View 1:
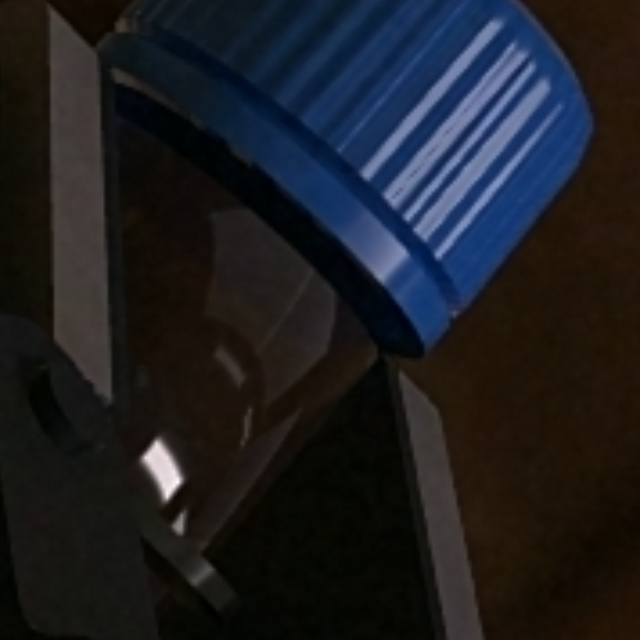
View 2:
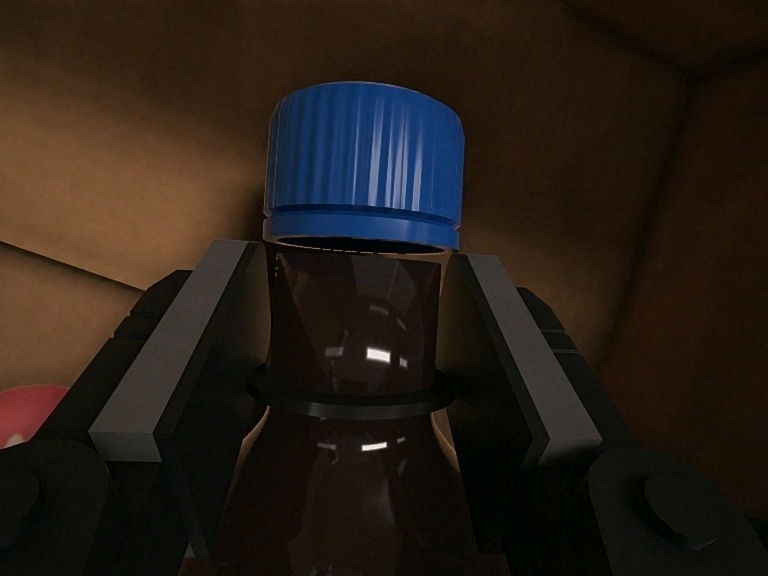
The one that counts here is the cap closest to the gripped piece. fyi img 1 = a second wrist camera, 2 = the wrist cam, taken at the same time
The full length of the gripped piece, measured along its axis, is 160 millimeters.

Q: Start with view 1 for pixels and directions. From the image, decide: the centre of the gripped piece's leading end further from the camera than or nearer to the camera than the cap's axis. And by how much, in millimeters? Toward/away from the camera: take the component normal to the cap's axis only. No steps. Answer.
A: Nearer, 0.3 mm
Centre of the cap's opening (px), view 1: (250, 211)
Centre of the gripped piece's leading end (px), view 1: (230, 234)
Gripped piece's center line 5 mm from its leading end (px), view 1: (181, 291)
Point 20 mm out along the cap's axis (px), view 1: (53, 443)
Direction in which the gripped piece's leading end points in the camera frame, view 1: [0.65, -0.74, 0.20]
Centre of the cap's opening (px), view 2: (361, 246)
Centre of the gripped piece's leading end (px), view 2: (360, 259)
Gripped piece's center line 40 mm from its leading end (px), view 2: (344, 513)
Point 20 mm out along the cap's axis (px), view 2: (354, 373)
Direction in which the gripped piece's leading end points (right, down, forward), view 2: [0.06, -1.00, -0.02]
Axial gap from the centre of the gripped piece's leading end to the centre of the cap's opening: 2.1 mm
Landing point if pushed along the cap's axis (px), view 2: (360, 246)
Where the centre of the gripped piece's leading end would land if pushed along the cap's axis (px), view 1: (250, 210)
